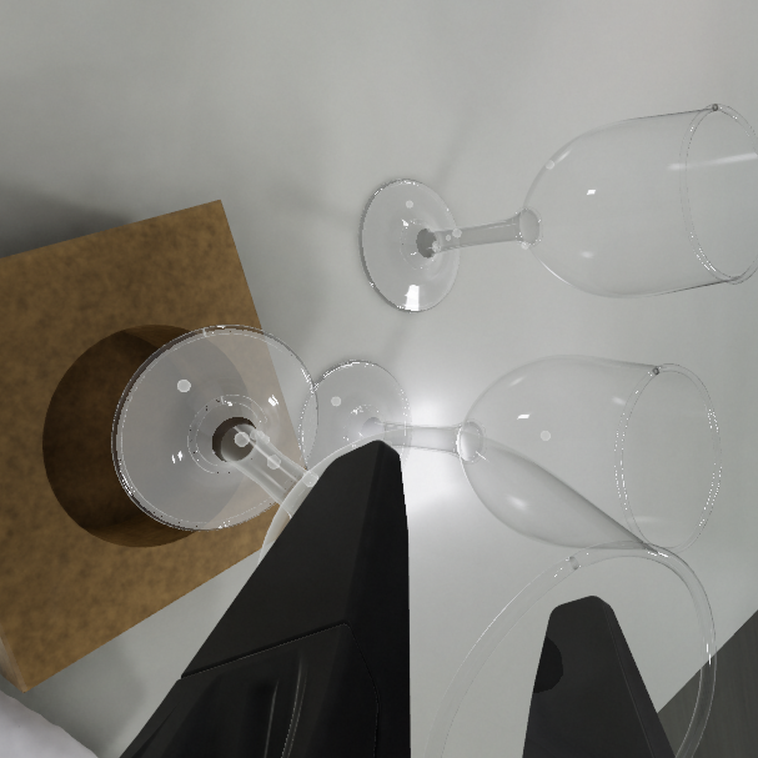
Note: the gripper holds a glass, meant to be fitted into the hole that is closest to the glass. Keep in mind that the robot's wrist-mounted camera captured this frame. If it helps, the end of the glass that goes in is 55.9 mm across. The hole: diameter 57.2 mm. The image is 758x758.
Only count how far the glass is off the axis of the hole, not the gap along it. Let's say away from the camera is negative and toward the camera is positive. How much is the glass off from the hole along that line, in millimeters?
-13.2 mm
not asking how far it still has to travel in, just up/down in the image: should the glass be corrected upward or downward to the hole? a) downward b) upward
a
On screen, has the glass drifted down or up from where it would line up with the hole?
Up
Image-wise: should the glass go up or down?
Down
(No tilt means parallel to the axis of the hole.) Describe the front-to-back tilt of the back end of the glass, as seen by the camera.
Leaning toward the camera
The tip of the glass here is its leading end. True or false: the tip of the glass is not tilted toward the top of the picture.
False
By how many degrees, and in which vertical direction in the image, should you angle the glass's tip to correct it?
15° down
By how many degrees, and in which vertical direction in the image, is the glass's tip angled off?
15° up
